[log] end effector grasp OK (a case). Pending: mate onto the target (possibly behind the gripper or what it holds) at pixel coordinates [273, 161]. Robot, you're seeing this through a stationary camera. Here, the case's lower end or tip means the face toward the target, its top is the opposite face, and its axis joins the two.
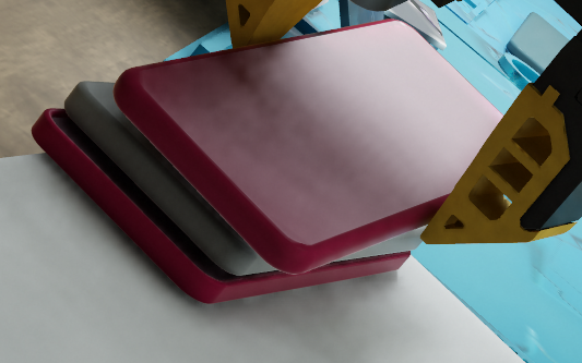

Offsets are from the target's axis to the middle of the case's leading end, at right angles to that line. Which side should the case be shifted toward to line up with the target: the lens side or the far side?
the far side

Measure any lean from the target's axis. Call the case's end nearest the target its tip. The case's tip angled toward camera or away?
away

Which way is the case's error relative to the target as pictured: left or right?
Right

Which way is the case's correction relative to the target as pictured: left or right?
Left

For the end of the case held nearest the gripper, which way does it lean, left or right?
left

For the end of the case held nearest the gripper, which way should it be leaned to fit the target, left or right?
right

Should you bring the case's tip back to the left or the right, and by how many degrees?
The left, 2°
